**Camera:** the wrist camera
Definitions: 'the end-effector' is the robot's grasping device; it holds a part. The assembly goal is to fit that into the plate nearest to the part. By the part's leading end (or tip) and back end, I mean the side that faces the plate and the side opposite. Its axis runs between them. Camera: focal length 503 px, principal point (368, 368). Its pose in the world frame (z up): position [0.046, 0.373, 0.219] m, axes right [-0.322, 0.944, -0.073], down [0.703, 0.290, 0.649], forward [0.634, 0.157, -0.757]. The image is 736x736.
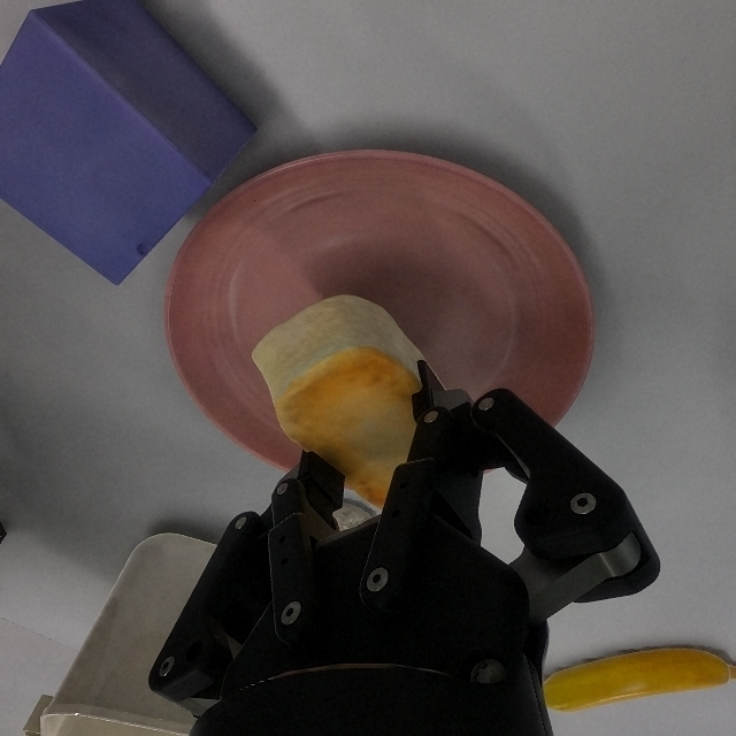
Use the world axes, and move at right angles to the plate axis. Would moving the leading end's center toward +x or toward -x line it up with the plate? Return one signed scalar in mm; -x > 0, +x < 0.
-0.8

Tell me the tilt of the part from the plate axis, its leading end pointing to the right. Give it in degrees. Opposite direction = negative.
-13

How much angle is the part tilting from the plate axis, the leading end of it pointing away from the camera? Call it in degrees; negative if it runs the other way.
-1

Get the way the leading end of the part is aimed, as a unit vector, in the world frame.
[0.04, -0.22, -0.97]

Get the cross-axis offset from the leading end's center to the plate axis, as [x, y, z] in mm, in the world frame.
[0.8, 0.7, 0.0]

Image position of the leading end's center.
(370, 389)

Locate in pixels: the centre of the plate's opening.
(373, 367)

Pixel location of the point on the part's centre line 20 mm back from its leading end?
(377, 422)

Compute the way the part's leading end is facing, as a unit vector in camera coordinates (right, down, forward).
[-0.15, -0.67, 0.73]

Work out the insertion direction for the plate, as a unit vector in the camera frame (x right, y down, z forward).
[0.07, -0.65, 0.76]

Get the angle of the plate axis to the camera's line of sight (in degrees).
41°

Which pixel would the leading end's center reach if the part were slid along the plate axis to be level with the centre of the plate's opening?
(373, 365)
